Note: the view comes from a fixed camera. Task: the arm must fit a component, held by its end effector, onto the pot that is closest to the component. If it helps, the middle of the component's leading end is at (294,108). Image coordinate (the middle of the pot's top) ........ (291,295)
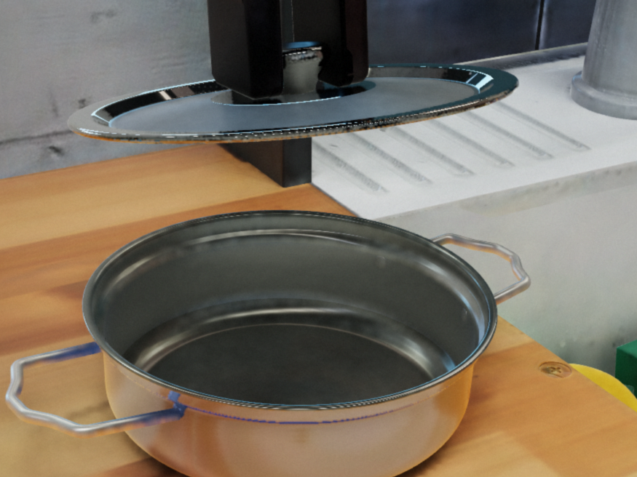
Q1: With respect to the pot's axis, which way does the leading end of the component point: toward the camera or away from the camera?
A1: Toward
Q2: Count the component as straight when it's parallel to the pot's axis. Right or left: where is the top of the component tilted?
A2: left
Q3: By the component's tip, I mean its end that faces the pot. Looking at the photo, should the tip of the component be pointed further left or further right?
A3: It should be pointed further left.
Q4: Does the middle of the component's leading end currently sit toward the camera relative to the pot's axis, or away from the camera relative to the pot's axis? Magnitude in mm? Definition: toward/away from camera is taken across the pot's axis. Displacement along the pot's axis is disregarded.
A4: Toward, 5.8 mm
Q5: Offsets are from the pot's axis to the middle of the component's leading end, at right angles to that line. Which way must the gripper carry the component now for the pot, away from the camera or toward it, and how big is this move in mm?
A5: Away from the camera, 5.8 mm.
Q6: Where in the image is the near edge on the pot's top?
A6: (288,409)
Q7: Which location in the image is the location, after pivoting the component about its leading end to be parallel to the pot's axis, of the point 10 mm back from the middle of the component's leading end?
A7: (296,65)
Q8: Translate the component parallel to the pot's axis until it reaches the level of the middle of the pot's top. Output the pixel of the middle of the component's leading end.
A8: (288,307)
